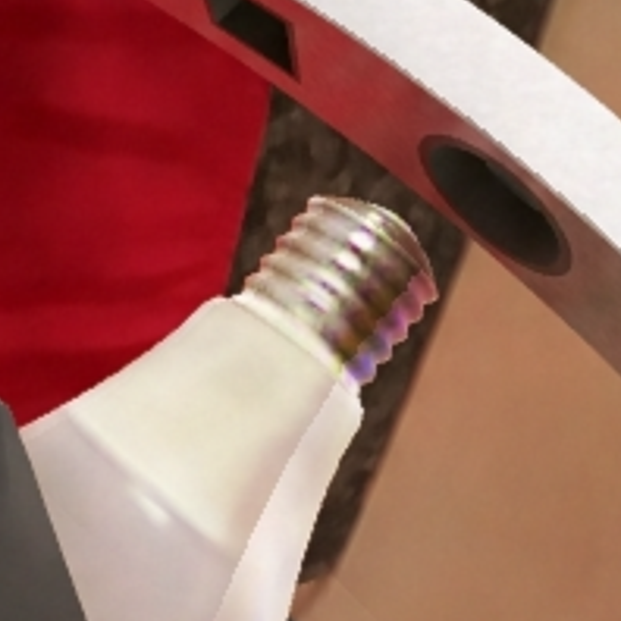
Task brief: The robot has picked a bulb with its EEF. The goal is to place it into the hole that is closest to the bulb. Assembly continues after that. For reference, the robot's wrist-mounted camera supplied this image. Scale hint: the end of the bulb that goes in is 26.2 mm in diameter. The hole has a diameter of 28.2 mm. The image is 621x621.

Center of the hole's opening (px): (493, 206)
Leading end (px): (393, 222)
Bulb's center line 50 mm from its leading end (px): (206, 460)
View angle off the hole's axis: 69°
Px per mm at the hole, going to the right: 5.9
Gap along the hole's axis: 15 mm
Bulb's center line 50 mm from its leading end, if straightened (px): (191, 446)
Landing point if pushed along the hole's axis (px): (449, 162)
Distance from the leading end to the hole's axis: 11 mm
